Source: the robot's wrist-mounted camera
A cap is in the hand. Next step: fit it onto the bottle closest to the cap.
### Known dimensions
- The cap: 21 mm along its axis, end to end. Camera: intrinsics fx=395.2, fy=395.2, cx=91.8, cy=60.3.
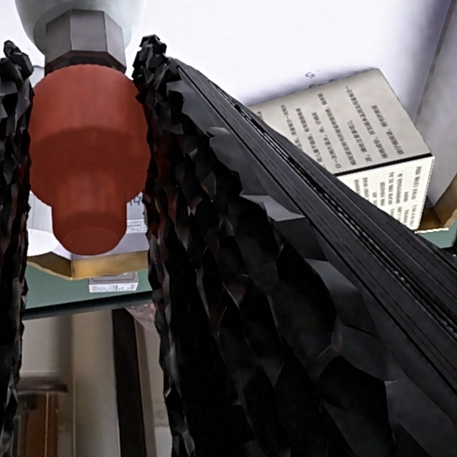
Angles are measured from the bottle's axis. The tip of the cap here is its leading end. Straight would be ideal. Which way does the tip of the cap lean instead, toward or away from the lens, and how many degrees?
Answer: Away from the lens, 12°
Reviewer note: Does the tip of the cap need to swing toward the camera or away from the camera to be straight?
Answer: The tip needs to swing 12° toward the camera.
